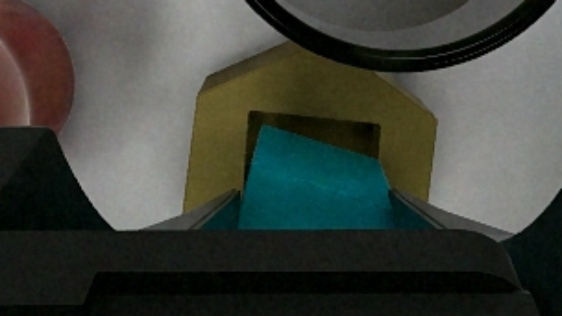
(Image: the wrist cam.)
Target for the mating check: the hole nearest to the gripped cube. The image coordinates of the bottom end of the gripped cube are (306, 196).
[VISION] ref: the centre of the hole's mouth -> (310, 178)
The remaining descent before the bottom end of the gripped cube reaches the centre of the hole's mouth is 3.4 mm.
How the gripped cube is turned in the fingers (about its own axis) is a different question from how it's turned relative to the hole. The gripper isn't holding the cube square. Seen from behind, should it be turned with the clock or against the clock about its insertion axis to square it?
It should be turned against the clock.
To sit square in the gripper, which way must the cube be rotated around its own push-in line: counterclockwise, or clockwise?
It must be rotated counterclockwise, by 18 degrees.
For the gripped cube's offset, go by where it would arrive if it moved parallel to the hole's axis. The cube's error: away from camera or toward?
Away from the camera.
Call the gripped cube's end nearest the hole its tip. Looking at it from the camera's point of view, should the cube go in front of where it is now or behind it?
front
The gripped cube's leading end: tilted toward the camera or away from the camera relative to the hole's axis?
away
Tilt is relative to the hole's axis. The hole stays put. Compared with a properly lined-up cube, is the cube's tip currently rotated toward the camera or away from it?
The tip is rotated 4° away from the camera.
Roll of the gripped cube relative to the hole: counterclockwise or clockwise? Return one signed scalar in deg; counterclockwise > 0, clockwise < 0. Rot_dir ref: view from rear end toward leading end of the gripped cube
-11
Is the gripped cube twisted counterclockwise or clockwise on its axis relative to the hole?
clockwise
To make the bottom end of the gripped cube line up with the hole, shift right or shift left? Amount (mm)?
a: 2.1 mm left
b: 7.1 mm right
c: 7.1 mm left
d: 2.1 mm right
d
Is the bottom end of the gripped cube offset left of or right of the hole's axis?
left
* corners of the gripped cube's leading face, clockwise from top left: (262, 122), (385, 160), (352, 272), (227, 233)
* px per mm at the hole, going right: 2.8
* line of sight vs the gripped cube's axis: 24°
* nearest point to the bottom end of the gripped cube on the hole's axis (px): (311, 183)
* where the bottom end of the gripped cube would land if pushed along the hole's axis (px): (306, 191)
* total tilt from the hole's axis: 4°
